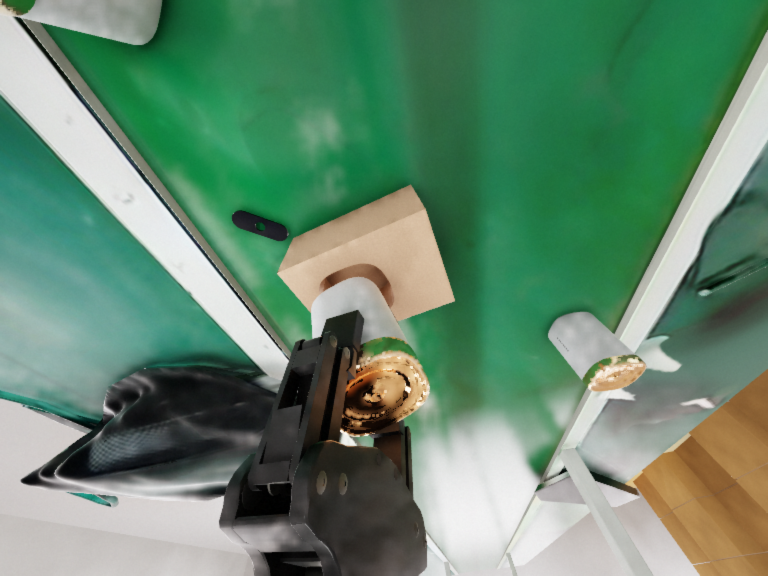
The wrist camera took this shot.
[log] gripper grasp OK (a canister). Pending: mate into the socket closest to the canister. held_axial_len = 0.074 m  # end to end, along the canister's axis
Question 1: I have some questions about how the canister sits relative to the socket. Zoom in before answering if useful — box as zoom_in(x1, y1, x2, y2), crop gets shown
zoom_in(270, 240, 560, 530)
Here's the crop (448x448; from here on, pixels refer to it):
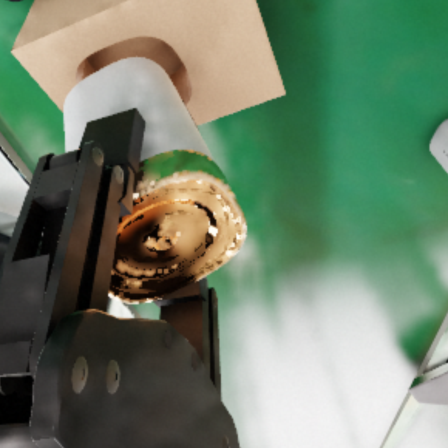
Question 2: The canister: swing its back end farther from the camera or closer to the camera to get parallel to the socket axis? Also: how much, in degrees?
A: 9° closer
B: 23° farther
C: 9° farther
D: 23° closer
C
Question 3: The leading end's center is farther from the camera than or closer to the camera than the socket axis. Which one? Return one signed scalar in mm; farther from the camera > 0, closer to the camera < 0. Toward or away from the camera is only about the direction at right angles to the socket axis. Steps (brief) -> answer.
Leading end at (125, 108), socket at (135, 85)
Gap along the axis ≈ 15.0 mm
Pushed straight in, it lands at (126, 87)
Its miss has a component of 2.0 px farther from the camera
Scale that way ≈ 1.59 px/mm
Offset = 2.0 / 1.59 = 1.3 mm
Answer: 1.3
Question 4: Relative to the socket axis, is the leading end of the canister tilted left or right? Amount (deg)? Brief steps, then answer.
Leading end at (125, 108)
50 mm back along its center line: (148, 186)
If it were straight, that would be at (121, 203)
The difference has a component of 26.6 px right
At about 2.87 px/mm, that's 26.6 / 2.87 = 9.3 mm
Its back end leans asin(9.3 / 50) = 11° that way, so its leading end points left
Answer: 11° left
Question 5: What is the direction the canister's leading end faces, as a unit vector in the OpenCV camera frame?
[-0.27, -0.47, 0.84]
